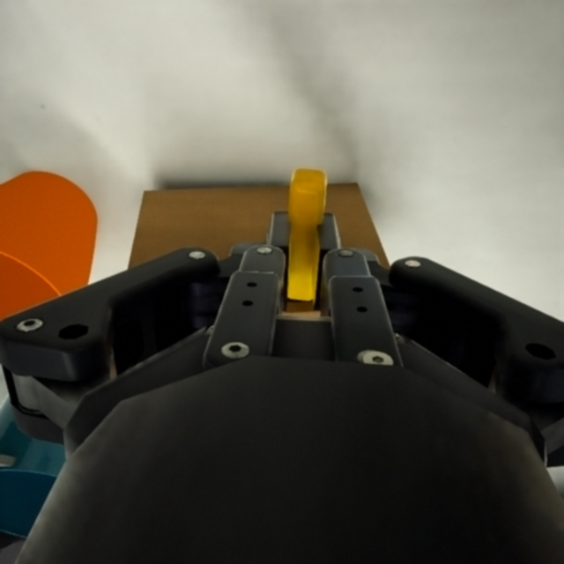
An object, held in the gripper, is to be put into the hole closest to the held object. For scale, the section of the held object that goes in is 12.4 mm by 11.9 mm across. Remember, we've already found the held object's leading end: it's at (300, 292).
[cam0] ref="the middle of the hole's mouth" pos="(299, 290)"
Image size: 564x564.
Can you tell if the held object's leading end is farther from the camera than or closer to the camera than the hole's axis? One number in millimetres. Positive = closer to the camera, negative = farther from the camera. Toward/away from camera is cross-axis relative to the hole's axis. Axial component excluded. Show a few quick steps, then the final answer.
Leading end at (300, 292), hole at (299, 290)
Gap along the axis ≈ 1.5 mm
Pushed straight in, it lands at (300, 295)
Its miss has a component of 4.9 px closer to the camera
Scale that way ≈ 1.69 px/mm
Offset = 4.9 / 1.69 = 2.9 mm
Answer: 2.9
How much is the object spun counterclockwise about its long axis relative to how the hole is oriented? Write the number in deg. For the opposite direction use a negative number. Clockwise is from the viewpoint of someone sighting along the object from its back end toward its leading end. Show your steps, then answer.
Across its leading end, its midline runs from (287, 291) to (314, 293)
Matched to the hole, that would run from (287, 293) to (314, 291)
So it's rolled about 13° clockwise
Answer: -13
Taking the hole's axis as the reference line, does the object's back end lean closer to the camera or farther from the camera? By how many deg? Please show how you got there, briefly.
Leading end at (300, 292)
50 mm back along its center line: (308, 183)
If it were straight, that would be at (306, 181)
The difference has a component of 1.9 px closer to the camera
At about 1.56 px/mm, that's 1.9 / 1.56 = 1.2 mm
Its back end leans asin(1.2 / 50) = 1° that way, so its leading end points farther from the camera
Answer: Closer, 1 degree
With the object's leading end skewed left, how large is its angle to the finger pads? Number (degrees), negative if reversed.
0
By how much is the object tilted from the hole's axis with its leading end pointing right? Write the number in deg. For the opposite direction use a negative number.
-1
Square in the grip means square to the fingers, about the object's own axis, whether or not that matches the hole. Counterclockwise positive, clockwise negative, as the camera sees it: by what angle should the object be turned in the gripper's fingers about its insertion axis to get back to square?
5°
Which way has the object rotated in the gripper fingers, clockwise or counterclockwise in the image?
Clockwise
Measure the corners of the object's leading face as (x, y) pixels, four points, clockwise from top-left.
(288, 281), (315, 284), (313, 303), (285, 300)
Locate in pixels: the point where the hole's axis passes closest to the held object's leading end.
(299, 287)
